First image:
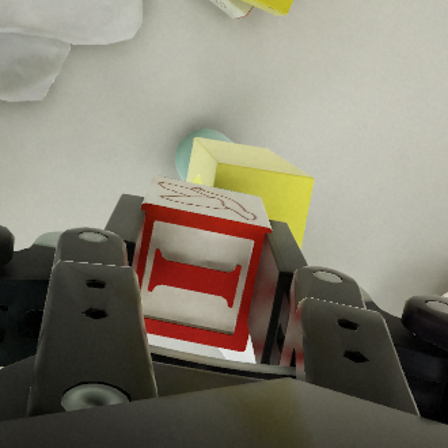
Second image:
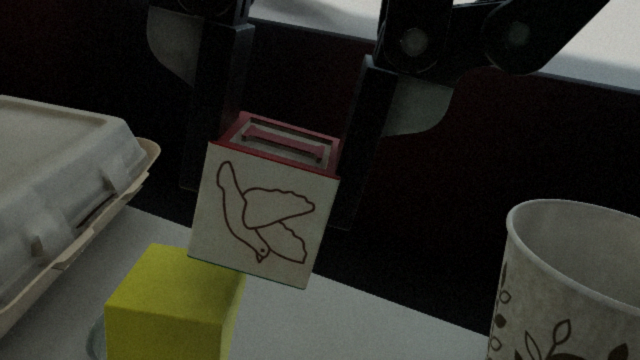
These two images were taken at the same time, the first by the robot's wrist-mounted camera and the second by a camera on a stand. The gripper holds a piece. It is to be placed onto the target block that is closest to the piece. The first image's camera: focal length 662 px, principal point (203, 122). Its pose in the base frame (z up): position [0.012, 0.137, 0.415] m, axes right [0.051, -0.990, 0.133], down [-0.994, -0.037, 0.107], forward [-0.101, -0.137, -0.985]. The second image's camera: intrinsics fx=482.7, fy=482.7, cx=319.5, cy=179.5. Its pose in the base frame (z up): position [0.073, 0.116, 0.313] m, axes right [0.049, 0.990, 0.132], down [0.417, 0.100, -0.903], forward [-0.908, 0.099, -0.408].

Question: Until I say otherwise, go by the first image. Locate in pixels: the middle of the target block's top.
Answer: (257, 219)
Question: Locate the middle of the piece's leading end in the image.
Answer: (196, 238)
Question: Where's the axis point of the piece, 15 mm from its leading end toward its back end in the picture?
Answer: (195, 257)
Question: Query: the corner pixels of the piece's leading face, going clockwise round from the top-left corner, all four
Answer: (152, 174), (262, 196), (239, 301), (131, 279)
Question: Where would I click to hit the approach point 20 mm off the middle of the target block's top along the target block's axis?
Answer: (274, 239)
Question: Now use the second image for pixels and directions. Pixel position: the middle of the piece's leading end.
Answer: (258, 243)
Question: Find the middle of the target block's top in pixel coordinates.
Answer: (182, 278)
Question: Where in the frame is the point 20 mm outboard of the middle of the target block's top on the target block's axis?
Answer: (183, 213)
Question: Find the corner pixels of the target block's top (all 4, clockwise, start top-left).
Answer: (150, 241), (248, 257), (222, 324), (101, 305)
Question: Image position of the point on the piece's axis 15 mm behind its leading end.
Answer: (271, 194)
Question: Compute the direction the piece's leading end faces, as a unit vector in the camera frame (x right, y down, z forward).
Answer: [-0.26, 0.89, 0.37]
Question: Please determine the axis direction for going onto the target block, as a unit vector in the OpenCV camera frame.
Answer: [-0.13, 0.90, 0.41]
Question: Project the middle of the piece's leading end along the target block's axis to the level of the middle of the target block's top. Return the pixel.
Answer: (255, 278)
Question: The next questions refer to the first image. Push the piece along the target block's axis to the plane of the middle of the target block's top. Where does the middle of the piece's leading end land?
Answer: (191, 227)
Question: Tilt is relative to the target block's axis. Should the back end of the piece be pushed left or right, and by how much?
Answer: Right, 7.9°
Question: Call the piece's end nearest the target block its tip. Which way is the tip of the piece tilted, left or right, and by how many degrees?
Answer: Right, 7.9 degrees
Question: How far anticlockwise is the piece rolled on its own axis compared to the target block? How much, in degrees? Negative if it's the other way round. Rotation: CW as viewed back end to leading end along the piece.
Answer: -1.2
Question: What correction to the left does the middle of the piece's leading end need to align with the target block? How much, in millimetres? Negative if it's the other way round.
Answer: -19
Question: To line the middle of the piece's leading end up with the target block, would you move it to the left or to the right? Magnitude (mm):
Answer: Right, 19 mm
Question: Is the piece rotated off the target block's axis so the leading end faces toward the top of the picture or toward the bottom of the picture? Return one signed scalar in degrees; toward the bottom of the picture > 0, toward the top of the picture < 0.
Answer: -1.0
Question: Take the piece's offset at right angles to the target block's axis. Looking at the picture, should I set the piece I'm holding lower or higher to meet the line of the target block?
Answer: higher
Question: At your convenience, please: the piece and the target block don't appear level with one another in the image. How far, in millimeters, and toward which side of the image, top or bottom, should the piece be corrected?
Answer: Toward the top, 2 mm
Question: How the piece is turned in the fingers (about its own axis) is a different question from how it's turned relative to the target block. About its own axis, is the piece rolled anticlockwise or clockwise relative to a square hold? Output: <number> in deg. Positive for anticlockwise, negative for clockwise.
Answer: -1.5
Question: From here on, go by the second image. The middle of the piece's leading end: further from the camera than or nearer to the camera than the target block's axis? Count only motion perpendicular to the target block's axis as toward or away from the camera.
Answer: Further
